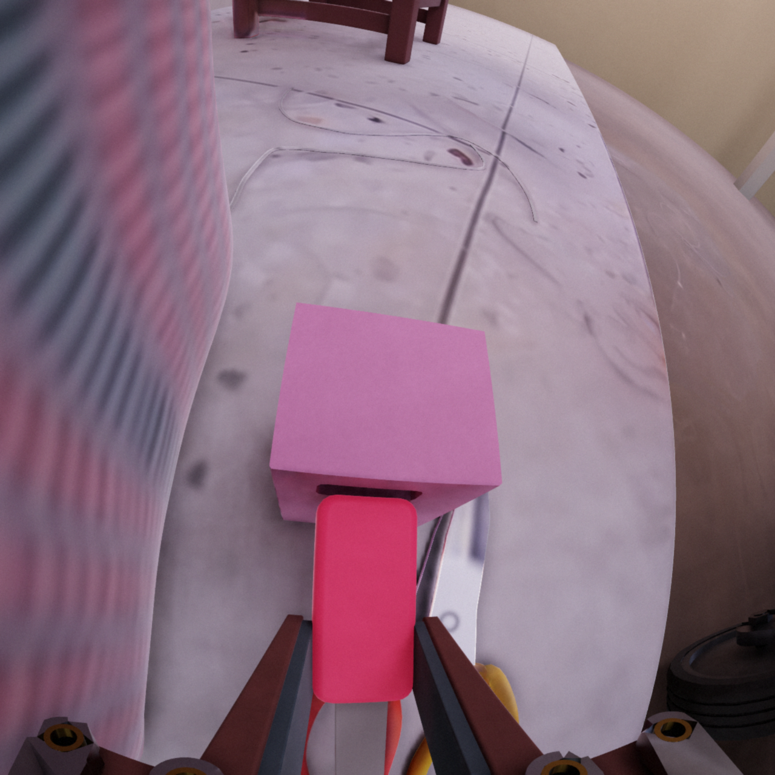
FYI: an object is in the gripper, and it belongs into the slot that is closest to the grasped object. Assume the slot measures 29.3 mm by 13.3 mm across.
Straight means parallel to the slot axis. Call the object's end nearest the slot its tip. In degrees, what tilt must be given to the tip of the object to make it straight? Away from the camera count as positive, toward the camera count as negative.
+6°
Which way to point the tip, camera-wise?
Away from the camera.
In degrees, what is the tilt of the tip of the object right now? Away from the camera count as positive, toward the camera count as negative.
-6°
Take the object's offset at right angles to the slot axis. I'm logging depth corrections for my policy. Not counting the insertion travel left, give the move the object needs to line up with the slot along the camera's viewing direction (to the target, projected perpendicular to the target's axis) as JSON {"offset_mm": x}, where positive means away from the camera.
{"offset_mm": 2}
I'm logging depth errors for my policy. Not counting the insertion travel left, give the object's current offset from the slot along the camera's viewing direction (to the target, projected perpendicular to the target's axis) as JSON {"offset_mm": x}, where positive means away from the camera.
{"offset_mm": -2}
